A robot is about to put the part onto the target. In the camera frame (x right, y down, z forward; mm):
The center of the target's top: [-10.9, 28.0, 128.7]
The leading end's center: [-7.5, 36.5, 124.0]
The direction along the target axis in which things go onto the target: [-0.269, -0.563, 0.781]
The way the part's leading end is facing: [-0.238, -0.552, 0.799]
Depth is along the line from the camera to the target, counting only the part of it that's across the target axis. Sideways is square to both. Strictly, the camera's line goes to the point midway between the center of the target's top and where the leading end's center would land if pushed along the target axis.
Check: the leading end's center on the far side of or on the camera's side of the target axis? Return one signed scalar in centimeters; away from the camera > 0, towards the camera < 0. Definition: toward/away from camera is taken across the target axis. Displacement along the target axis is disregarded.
0.4
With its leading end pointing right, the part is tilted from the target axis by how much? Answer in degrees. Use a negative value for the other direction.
2
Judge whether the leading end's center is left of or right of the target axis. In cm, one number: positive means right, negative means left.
0.0
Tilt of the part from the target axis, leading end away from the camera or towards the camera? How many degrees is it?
Away, 1°
